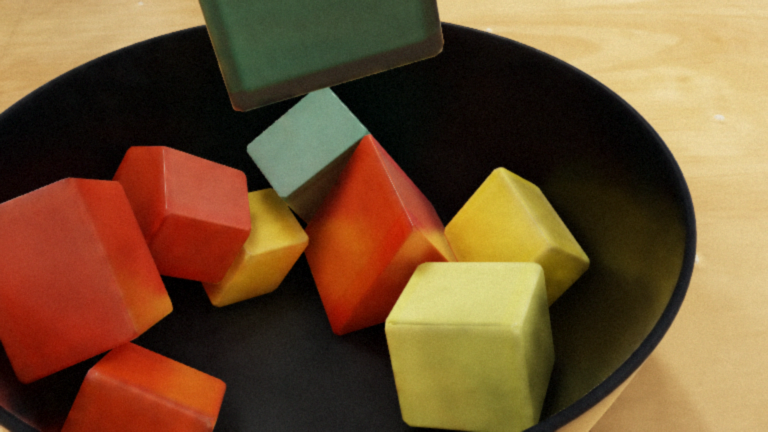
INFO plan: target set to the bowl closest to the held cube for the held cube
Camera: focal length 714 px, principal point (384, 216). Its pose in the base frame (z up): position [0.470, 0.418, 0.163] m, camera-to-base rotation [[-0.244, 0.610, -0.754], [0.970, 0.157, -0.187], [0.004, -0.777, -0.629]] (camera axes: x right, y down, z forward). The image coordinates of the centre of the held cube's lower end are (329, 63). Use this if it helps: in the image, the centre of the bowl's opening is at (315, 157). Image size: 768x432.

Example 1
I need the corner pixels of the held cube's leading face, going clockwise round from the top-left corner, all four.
(224, 71), (405, 20), (448, 54), (235, 116)
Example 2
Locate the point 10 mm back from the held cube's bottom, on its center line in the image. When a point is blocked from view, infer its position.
(317, 13)
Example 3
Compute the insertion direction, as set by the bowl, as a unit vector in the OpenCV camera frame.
[0.00, 0.78, 0.63]
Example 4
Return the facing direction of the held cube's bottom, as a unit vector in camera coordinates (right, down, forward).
[0.20, 0.83, 0.52]
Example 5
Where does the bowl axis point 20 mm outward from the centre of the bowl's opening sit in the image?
(310, 81)
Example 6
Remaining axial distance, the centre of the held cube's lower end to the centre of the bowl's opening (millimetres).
29.9 mm
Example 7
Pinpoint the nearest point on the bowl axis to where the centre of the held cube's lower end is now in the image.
(307, 39)
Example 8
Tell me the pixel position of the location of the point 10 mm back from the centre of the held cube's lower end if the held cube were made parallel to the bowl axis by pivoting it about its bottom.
(327, 15)
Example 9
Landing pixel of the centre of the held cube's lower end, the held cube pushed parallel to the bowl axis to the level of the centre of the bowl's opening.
(335, 184)
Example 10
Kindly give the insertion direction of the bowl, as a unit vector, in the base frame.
[0.00, 0.00, -1.00]
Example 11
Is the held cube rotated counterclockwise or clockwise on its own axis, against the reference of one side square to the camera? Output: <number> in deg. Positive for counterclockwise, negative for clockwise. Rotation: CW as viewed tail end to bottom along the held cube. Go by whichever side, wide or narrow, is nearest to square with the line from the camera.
7
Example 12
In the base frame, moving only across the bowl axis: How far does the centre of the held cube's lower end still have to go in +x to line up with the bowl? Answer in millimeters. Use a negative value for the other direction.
-9.2
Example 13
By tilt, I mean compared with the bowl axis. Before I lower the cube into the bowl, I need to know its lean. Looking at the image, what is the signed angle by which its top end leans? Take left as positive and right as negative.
11°
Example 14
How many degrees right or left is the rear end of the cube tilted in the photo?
11° left.
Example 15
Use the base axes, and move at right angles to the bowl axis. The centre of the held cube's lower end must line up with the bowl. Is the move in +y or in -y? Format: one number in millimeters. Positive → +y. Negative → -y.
-7.6
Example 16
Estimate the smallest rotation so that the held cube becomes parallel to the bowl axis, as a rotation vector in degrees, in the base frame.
[-13, 4, 0]
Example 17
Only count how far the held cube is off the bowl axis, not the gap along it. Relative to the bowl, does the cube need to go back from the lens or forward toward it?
Back from the lens, 11.2 mm.
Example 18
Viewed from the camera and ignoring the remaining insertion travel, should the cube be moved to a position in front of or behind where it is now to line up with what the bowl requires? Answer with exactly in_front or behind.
behind
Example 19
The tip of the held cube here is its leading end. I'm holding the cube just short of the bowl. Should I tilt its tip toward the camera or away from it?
Away from the camera.
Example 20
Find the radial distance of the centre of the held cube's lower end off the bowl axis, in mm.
12.0
